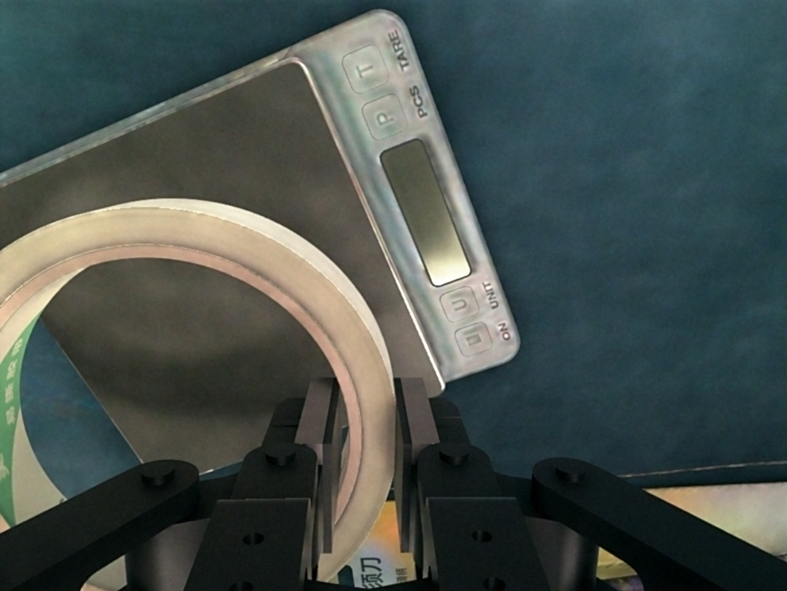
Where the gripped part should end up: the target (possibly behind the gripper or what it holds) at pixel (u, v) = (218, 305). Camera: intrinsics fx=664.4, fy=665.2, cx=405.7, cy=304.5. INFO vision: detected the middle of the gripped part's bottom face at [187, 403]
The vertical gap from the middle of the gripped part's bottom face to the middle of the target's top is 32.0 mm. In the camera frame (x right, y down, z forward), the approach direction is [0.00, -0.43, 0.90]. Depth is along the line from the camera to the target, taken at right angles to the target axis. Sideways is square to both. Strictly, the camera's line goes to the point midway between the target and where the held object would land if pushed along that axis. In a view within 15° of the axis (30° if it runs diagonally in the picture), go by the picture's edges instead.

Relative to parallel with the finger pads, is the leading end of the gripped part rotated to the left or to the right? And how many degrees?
0.2° left
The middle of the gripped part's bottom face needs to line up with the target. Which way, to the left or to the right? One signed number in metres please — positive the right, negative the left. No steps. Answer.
-0.005
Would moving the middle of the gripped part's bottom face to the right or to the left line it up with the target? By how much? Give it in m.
0.005 m left
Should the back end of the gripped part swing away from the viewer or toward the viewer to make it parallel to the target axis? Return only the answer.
away
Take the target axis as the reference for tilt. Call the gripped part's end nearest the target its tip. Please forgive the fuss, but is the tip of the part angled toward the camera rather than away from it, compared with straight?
No
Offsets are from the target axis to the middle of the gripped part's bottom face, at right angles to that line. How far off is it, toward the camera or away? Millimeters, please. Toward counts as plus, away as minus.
-9 mm
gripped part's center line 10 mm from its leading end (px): [176, 420]
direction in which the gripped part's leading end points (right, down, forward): [-0.06, -0.23, 0.97]
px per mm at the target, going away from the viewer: 3.2
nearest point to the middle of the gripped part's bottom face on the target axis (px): [183, 365]
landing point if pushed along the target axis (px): [221, 339]
